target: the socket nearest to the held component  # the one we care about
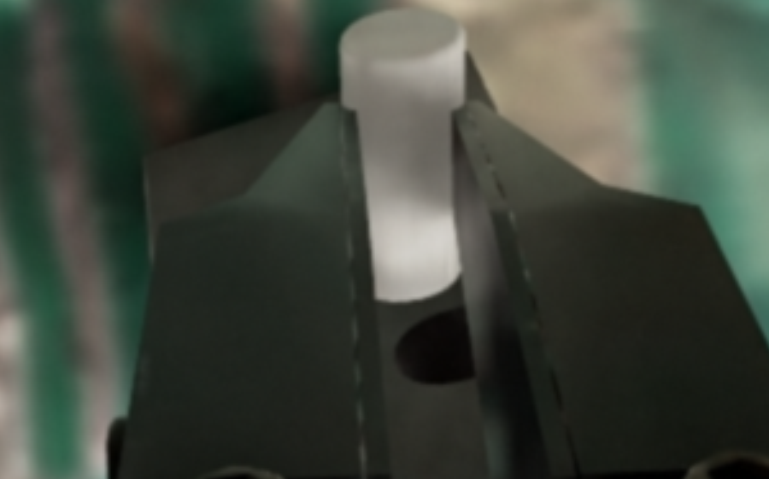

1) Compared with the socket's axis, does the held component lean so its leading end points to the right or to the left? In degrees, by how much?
11° left
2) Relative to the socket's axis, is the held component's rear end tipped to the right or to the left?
right
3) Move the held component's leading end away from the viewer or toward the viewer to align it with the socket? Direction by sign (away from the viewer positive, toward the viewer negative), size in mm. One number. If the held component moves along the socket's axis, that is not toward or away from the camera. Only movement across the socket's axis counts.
2.3
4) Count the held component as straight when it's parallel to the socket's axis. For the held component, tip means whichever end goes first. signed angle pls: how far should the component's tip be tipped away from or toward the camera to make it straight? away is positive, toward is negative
-2°
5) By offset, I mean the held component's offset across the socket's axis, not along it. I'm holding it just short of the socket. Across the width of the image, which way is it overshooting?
To the left.
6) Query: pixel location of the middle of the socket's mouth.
[459, 342]
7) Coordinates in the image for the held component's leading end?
[404, 271]
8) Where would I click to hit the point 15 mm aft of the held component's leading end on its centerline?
[393, 114]
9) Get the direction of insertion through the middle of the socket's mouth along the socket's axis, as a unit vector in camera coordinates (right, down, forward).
[0.28, 0.87, 0.41]
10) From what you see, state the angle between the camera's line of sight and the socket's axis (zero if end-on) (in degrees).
53
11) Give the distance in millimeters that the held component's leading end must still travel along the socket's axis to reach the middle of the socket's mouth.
10.2 mm
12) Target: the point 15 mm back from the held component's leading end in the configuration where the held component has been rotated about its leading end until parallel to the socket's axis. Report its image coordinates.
[355, 118]
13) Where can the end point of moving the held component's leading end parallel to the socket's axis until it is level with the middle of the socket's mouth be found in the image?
[436, 368]
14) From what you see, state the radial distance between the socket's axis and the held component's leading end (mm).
3.4
